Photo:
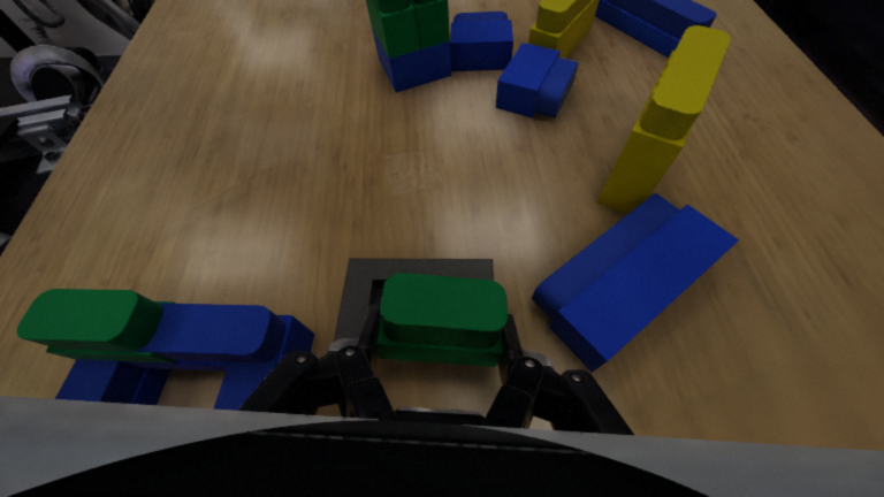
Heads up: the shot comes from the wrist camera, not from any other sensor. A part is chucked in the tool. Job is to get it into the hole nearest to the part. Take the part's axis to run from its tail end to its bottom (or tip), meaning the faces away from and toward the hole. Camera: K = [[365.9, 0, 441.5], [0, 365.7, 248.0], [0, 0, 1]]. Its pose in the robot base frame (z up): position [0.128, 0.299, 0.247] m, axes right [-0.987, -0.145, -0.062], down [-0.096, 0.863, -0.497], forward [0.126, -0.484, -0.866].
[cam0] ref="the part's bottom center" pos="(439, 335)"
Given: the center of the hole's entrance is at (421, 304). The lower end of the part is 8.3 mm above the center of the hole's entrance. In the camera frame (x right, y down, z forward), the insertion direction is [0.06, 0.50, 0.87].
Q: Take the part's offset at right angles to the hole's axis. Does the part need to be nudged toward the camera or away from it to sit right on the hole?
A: Away from it
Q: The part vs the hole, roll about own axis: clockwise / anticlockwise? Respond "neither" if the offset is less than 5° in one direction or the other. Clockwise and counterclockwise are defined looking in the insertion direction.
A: neither
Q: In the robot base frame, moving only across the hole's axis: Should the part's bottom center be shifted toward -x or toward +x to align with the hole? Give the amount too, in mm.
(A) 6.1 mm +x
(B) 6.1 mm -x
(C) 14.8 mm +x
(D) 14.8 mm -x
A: C
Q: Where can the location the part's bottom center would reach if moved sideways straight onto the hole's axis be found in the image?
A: (419, 299)
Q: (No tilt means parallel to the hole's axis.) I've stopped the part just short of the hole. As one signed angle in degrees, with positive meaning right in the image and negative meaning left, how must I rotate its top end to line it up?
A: -10°
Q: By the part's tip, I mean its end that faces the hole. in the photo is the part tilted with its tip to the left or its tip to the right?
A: left
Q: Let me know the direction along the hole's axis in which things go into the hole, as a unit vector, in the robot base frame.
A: [0.00, 0.00, -1.00]
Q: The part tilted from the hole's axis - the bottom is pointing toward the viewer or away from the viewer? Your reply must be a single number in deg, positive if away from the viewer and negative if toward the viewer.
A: -5
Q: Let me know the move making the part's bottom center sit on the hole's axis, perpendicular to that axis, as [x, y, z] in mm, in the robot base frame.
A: [14.8, -20.0, 0.0]
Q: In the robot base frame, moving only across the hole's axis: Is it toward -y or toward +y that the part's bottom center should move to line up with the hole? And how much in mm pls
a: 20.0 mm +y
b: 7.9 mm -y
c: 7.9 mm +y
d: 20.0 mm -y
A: d
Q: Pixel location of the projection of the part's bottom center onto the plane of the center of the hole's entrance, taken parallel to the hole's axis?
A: (440, 339)
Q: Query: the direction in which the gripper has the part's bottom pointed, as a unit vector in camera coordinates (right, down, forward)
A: [-0.07, 0.61, 0.79]
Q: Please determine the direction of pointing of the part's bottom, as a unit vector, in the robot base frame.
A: [0.11, 0.15, -0.98]
